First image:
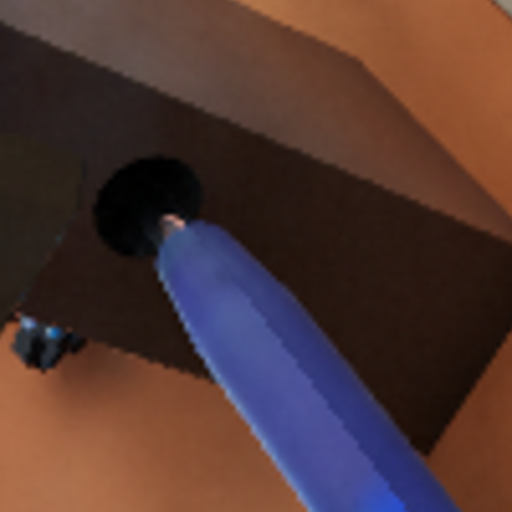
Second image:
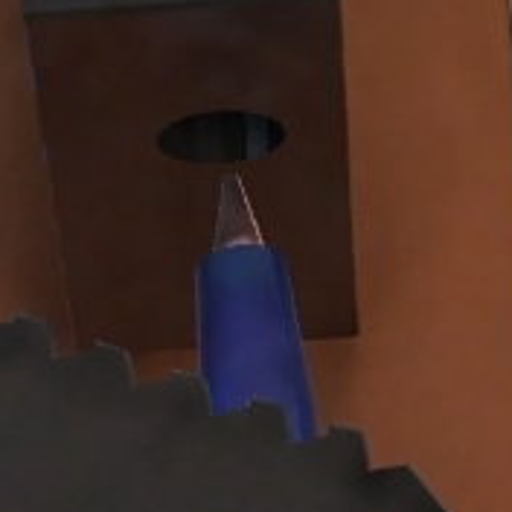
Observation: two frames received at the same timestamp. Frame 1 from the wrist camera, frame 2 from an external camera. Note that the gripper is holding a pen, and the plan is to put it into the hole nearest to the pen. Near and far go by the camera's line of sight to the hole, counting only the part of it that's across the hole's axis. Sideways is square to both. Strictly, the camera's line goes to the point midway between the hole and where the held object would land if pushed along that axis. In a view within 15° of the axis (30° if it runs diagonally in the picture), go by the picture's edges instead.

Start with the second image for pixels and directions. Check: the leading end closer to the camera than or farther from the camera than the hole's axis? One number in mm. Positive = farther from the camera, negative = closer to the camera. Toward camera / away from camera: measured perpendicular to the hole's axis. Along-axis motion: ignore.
0.0
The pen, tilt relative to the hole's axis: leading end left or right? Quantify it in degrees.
3 degrees left
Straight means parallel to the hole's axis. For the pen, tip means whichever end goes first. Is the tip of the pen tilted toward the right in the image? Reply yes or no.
no
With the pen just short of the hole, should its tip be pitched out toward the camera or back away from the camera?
Out toward the camera
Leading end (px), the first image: (165, 220)
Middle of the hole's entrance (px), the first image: (148, 207)
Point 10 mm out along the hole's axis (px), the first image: (190, 261)
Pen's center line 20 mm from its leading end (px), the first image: (244, 318)
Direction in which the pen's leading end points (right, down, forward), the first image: [-0.40, -0.50, 0.77]
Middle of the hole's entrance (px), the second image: (221, 137)
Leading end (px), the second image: (230, 176)
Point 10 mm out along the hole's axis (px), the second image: (228, 251)
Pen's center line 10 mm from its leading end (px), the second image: (244, 286)
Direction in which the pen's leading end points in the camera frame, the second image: [-0.13, -0.87, 0.47]
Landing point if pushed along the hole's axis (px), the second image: (227, 136)
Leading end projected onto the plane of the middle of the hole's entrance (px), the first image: (151, 202)
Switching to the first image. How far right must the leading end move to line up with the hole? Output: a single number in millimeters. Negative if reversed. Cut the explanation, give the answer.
-0.5
